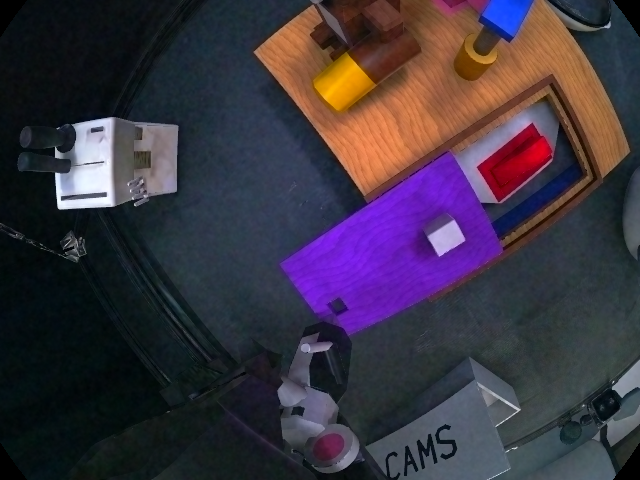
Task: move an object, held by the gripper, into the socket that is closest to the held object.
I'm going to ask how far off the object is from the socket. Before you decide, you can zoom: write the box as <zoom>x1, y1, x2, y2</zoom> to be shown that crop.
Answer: <zoom>270, 240, 390, 360</zoom>
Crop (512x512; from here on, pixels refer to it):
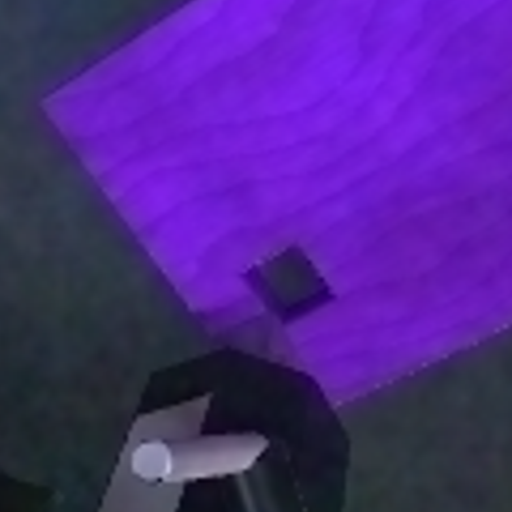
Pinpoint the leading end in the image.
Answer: (263, 337)
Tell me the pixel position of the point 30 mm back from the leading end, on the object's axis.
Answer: (230, 467)
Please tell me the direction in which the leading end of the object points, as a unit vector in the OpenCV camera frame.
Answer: [0.17, -0.26, 0.95]
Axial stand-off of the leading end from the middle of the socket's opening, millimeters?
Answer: 25.8 mm
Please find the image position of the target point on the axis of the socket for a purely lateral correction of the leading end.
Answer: (249, 370)
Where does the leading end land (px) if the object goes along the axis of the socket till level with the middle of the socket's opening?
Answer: (300, 254)
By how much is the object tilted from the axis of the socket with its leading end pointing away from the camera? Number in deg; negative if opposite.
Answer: 2
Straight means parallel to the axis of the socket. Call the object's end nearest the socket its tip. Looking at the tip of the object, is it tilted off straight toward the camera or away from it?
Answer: Away
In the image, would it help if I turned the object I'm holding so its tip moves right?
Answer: Yes
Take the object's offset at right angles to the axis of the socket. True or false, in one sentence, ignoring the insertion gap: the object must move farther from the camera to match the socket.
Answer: True, it must move farther from the camera.
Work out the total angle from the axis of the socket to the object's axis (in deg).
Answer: 6°
